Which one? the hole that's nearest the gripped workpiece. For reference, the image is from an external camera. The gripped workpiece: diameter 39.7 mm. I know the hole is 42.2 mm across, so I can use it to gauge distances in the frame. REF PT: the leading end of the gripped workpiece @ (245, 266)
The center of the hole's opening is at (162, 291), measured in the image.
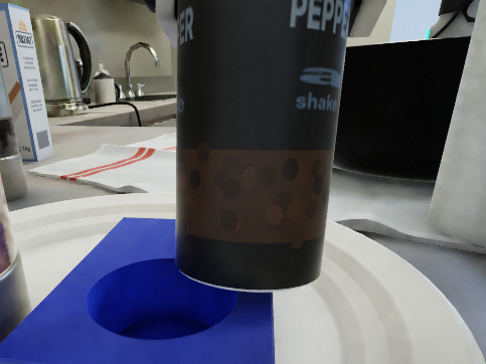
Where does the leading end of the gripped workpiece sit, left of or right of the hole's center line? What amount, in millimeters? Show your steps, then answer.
Bottom at (245, 266), hole at (162, 291)
Gap along the axis ≈ 5.4 mm
Pushed straight in, it lands at (244, 283)
Its miss has a component of 82.8 px right
Scale that way ≈ 3.5 px/mm
Offset = 82.8 / 3.5 = 23.7 mm
Answer: 23.7 mm right
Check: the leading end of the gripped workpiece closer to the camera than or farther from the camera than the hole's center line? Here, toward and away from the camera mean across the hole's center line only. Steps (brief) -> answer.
Bottom at (245, 266), hole at (162, 291)
Gap along the axis ≈ 5.4 mm
Pushed straight in, it lands at (244, 283)
Its miss has a component of 8.2 px farther from the camera
Scale that way ≈ 1.81 px/mm
Offset = 8.2 / 1.81 = 4.5 mm
Answer: Farther
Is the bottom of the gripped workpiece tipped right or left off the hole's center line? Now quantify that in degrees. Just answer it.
2° left
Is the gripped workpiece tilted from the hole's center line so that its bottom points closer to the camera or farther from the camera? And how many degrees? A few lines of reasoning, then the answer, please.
If it were straight, the gripped workpiece would be seen about 62° from end-on
It's seen about 72° from end-on
Its tail end leans 72 - 62 = 10° farther from the camera, so its bottom points closer to the camera
Answer: 10° closer
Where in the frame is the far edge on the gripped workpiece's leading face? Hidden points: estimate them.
(238, 247)
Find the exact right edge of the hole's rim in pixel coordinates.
(237, 291)
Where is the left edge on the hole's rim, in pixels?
(89, 292)
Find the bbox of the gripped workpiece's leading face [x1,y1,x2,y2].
[175, 247, 320, 294]
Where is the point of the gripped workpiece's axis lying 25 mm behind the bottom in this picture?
(250, 177)
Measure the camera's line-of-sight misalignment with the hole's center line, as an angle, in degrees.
59
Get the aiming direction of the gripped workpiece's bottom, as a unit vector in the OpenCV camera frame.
[-0.01, 0.97, 0.26]
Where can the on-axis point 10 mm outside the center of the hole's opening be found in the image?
(160, 260)
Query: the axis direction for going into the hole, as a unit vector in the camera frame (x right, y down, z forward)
[0.05, 0.91, 0.40]
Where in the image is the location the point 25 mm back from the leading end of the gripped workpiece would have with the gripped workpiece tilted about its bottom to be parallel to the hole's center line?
(248, 180)
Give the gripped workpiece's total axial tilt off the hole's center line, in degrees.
9
